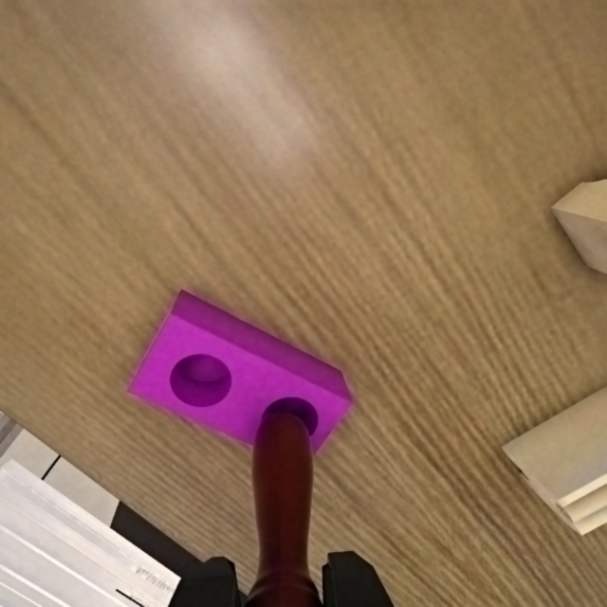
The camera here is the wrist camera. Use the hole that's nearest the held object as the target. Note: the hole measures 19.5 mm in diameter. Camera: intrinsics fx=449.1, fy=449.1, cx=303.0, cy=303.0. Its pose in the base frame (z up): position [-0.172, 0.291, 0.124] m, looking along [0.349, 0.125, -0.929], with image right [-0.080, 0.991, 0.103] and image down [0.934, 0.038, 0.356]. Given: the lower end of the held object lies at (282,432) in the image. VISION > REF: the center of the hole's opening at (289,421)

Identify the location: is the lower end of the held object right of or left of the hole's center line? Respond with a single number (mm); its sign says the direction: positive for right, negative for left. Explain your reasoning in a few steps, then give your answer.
Leading end at (282,432), hole at (289,421)
Gap along the axis ≈ 2.6 mm
Pushed straight in, it lands at (281,427)
Its miss has a component of 8.7 px left
Scale that way ≈ 2.95 px/mm
Offset = 8.7 / 2.95 = 2.9 mm
Answer: -2.9
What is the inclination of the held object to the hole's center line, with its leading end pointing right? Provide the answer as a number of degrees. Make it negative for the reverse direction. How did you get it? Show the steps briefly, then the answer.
Leading end at (282,432)
50 mm back along its center line: (283,568)
If it were straight, that would be at (294,566)
The difference has a component of 12.0 px left
At about 4.34 px/mm, that's 12.0 / 4.34 = 2.8 mm
Its tail end leans asin(2.8 / 50) = 3° that way, so its leading end points right
Answer: +3
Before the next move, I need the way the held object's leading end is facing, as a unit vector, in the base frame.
[-0.01, 0.05, -1.00]
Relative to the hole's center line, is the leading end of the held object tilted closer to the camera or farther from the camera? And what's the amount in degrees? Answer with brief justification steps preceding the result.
If it were straight, the held object would be seen about 37° from end-on
It's seen about 37° from end-on
Its tail end leans 37 - 37 = 0°
Answer: 0°
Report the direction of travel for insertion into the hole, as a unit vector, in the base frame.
[0.00, 0.00, -1.00]
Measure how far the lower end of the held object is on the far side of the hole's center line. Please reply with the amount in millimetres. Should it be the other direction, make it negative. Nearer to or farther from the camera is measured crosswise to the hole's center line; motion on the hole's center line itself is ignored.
+1.8
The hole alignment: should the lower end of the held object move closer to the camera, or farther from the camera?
Closer
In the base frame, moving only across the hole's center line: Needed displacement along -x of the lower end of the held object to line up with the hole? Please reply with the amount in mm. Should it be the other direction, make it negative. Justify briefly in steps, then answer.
Move right ≈ 2.9 mm, along [-0.16, 0.99, 0.00]
Move farther from the camera ≈ -1.8 mm, along [0.99, 0.16, 0.00]
x: 2.9 × -0.16 + -1.8 × 0.99 = -2.2 mm
Answer: +2.2
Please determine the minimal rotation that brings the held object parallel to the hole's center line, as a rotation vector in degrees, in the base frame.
[-3, -1, 0]
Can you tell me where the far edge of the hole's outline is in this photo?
(292,445)
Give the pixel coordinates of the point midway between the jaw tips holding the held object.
(282,583)
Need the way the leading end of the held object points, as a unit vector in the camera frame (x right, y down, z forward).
[-0.05, -0.37, 0.93]
